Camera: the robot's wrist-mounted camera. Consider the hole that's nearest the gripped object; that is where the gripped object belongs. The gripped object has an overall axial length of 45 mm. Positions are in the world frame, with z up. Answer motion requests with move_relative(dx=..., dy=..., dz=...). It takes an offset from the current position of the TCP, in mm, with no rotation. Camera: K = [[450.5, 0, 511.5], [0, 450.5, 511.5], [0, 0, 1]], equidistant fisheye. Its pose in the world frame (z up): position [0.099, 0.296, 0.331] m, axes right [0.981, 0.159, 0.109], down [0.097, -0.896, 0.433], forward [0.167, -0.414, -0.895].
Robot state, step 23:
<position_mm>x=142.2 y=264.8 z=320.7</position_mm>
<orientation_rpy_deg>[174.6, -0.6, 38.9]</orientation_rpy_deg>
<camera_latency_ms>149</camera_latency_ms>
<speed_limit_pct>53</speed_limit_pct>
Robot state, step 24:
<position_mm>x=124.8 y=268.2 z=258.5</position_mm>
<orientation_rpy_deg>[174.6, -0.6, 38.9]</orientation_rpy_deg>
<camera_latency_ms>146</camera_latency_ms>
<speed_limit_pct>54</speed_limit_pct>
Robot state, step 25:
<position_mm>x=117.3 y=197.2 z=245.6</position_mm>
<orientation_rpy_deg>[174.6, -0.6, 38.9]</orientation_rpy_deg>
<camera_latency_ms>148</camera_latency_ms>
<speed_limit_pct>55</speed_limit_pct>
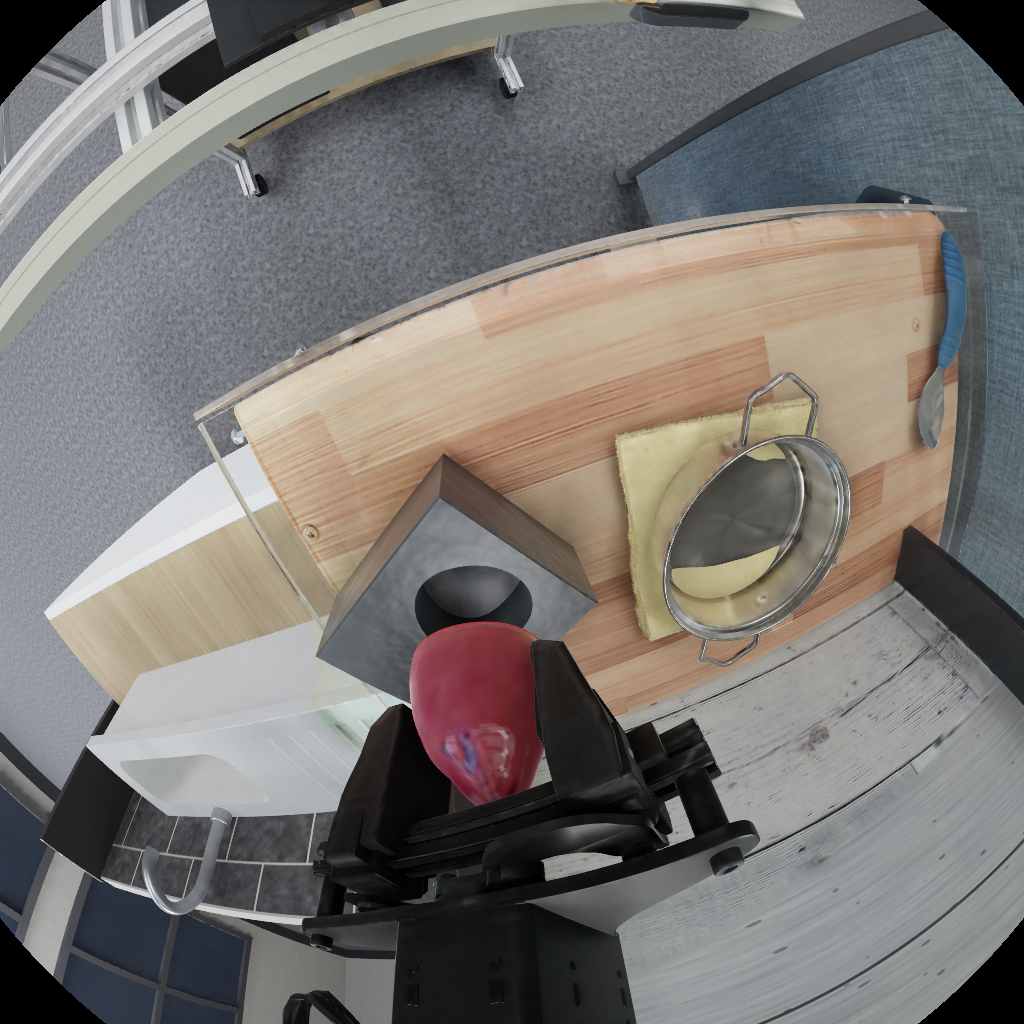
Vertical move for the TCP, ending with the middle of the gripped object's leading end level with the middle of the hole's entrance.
move_relative(dx=0.0, dy=0.0, dz=-31.7)
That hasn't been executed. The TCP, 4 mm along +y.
move_relative(dx=0.0, dy=4.0, dz=0.0)
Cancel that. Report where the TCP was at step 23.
x=142.2 y=264.8 z=320.7
